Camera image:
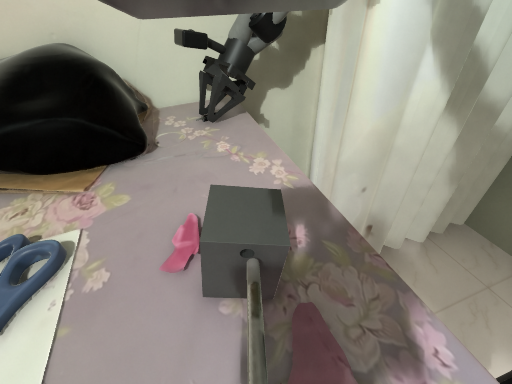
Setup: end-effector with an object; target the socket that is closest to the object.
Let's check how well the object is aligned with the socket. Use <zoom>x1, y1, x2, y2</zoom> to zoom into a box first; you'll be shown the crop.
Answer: <zoom>210, 220, 310, 320</zoom>
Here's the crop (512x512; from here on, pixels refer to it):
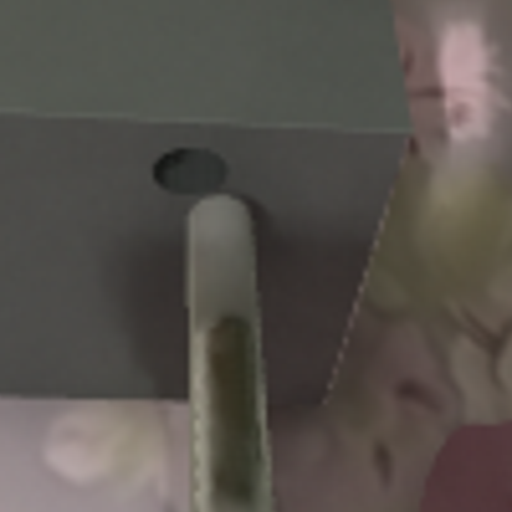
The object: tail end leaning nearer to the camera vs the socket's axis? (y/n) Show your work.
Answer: Leading end at (219, 219)
30 mm back along its center line: (227, 419)
If it were straight, that would be at (224, 459)
The difference has a component of 32.0 px nearer to the camera
At about 4.53 px/mm, that's 32.0 / 4.53 = 7.1 mm
Its tail end leans asin(7.1 / 30) = 14° that way, so its leading end points further from the camera
=> Yes
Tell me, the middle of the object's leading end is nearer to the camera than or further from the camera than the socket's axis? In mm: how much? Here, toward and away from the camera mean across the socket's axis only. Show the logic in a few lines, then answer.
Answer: Leading end at (219, 219), socket at (190, 172)
Gap along the axis ≈ 5.1 mm
Pushed straight in, it lands at (218, 185)
Its miss has a component of 14.0 px further from the camera
Scale that way ≈ 4.77 px/mm
Offset = 14.0 / 4.77 = 2.9 mm
=> 2.9 mm further
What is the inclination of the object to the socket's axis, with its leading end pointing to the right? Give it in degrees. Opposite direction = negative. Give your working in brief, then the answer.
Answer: Leading end at (219, 219)
30 mm back along its center line: (227, 419)
If it were straight, that would be at (224, 459)
The difference has a component of 3.3 px to the right
At about 9.46 px/mm, that's 3.3 / 9.46 = 0.3 mm
Its tail end leans asin(0.3 / 30) = 1° that way, so its leading end points to the left
=> -1
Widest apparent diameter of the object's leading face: 63 px
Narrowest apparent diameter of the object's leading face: 49 px
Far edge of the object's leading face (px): (219, 243)
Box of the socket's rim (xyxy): [152, 148, 228, 194]
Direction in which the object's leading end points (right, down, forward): [-0.04, -0.43, 0.90]
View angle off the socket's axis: 53°
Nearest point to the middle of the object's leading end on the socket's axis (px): (190, 206)
